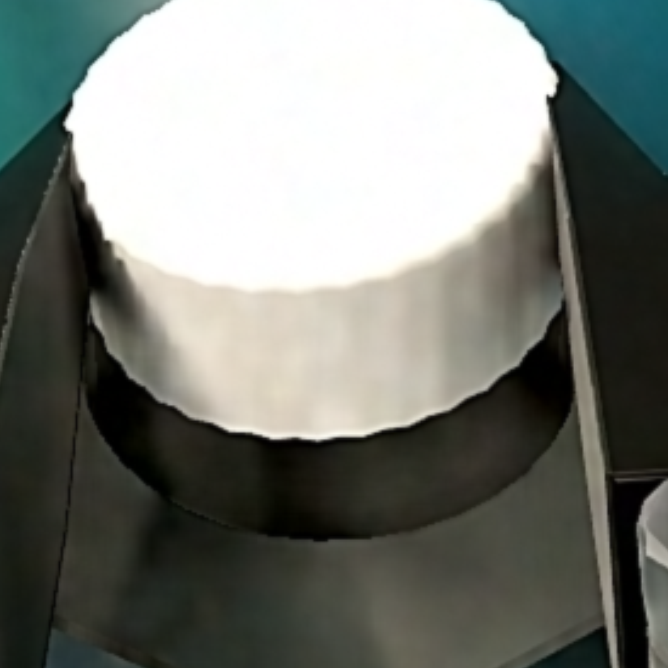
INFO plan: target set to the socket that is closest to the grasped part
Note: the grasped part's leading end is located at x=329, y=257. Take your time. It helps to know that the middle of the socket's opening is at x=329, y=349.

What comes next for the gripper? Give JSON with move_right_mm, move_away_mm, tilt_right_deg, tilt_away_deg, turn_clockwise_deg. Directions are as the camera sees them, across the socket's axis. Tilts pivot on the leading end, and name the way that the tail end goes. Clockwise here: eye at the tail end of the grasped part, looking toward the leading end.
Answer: {"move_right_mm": -0.1, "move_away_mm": 1.9, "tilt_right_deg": 5, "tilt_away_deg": 2, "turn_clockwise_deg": 0}
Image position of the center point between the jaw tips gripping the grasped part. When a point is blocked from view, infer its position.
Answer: x=318, y=106
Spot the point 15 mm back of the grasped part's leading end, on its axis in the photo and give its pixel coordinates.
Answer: x=309, y=104
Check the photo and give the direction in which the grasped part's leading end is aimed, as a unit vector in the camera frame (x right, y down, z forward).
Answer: [0.11, 0.85, 0.51]
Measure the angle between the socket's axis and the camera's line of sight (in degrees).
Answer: 47 degrees
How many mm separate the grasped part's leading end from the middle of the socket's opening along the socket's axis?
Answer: 11.0 mm
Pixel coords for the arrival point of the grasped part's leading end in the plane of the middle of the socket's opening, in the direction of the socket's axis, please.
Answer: x=331, y=366
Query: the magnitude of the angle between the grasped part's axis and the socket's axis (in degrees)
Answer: 5 degrees
